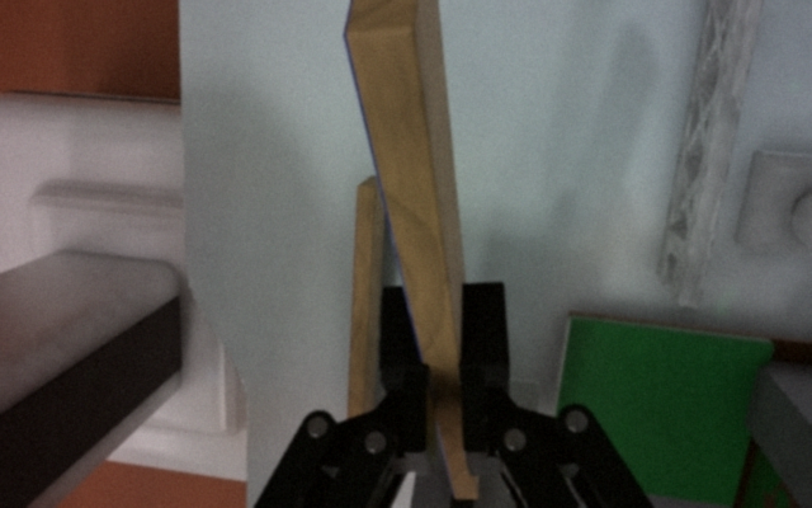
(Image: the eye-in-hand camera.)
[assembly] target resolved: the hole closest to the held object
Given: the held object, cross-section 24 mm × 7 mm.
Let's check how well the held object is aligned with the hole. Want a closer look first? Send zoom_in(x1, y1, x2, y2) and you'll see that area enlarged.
zoom_in(320, 188, 640, 508)
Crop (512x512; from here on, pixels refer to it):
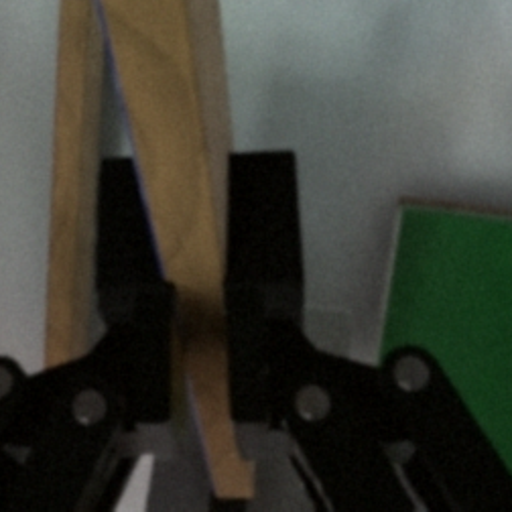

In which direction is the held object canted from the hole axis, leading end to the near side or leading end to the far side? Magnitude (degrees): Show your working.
Leading end at (235, 429)
50 mm back along its center line: (217, 310)
If it were straight, that would be at (252, 285)
The difference has a component of 28.5 px to the near side
At about 6.1 px/mm, that's 28.5 / 6.1 = 4.7 mm
Its back end leans asin(4.7 / 50) = 5° that way, so its leading end points to the far side
So: far side, 5 degrees

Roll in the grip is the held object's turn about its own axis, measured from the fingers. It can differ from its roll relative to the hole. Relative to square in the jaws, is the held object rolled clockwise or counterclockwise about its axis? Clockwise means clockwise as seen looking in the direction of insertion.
clockwise

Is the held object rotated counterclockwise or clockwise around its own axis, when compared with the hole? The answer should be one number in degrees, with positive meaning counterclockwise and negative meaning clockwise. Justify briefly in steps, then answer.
Across its leading end, its midline runs from (216, 429) to (255, 430)
Matched to the hole, that would run from (216, 427) to (255, 432)
So it's rolled about 5° counterclockwise
So: 5

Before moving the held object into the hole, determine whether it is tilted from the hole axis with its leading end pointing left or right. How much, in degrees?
right, 5 degrees

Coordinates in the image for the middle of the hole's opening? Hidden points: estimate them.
(233, 451)

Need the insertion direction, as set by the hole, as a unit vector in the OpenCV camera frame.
[0.02, 0.66, 0.75]

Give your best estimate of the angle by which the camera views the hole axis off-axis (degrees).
23 degrees

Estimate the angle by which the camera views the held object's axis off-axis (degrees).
19 degrees

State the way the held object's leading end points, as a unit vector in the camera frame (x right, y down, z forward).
[0.13, 0.59, 0.80]

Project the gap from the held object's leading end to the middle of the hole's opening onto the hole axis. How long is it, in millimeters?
10.2 mm

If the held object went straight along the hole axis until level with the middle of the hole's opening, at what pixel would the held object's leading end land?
(233, 452)
